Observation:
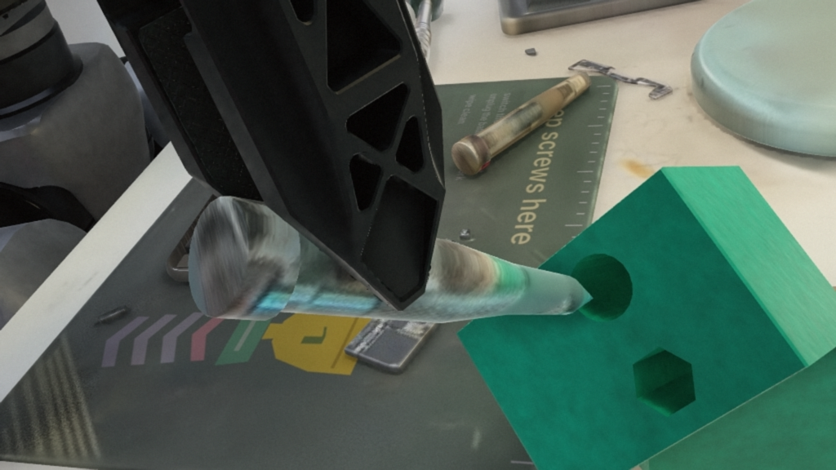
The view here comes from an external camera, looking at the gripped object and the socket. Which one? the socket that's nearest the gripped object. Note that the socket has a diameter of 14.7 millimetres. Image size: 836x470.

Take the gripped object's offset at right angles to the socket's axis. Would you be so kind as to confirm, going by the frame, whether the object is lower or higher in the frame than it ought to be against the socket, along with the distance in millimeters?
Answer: Lower, 1.8 mm
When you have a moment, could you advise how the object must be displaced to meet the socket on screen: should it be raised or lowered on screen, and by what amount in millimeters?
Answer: Raised, 1.8 mm
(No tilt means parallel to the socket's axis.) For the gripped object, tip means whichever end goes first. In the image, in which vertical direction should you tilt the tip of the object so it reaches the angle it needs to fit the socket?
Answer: Up
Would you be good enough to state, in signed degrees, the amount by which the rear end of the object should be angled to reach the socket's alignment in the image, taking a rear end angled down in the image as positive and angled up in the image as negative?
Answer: +13°
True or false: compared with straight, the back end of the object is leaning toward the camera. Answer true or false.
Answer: false
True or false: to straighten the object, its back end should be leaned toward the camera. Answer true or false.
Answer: true
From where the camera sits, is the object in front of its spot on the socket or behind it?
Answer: behind
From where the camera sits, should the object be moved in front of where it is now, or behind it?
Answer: in front
